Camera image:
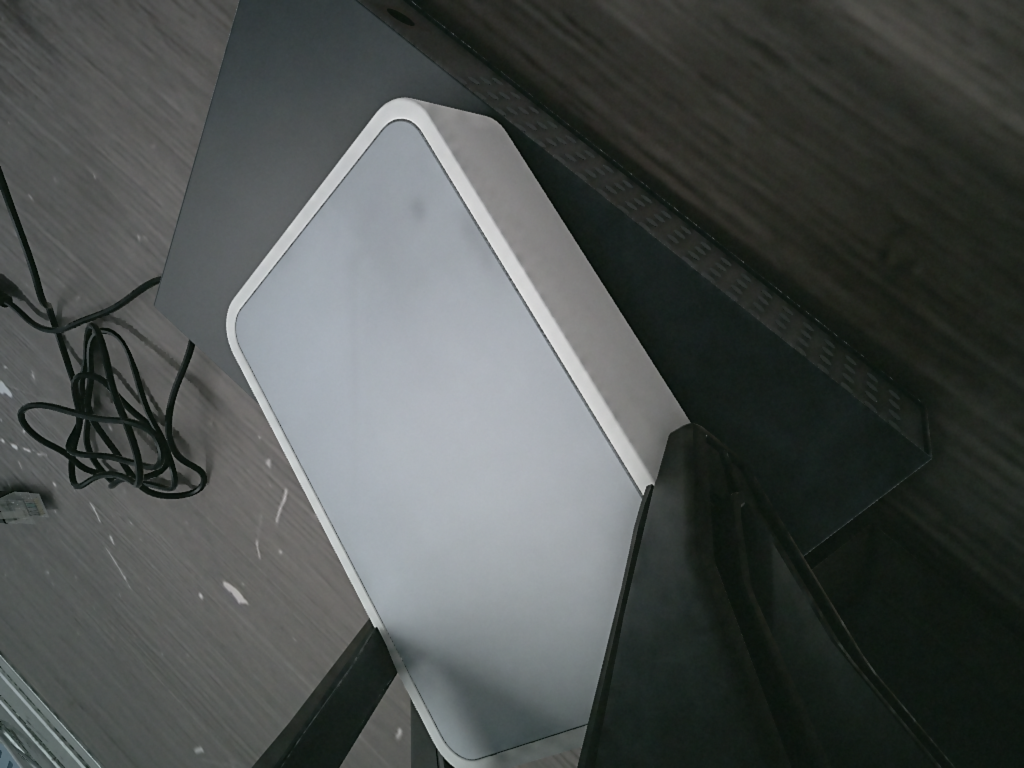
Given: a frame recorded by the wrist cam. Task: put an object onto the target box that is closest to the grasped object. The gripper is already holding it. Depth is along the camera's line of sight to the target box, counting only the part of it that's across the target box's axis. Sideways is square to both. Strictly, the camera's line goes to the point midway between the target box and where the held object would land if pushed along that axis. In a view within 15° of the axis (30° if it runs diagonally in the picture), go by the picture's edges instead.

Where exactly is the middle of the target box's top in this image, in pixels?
[443, 362]

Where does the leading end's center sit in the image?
[505, 432]

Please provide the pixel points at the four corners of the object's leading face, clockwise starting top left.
[488, 97], [816, 614], [520, 718], [299, 312]

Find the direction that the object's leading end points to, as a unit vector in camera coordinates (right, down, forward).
[0.56, -0.17, 0.81]

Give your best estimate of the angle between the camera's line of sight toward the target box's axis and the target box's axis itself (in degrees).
38°

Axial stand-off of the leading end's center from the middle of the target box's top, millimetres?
12 mm

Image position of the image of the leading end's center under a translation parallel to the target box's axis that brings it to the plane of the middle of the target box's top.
[531, 409]

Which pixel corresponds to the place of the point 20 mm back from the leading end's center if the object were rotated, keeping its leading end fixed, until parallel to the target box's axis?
[452, 478]

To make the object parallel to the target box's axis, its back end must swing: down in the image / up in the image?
down

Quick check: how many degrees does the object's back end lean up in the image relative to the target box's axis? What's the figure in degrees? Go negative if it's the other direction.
12

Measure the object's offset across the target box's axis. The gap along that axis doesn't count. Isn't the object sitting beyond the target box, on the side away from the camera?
No

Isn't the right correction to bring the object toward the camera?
No

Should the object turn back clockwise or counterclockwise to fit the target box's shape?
counterclockwise
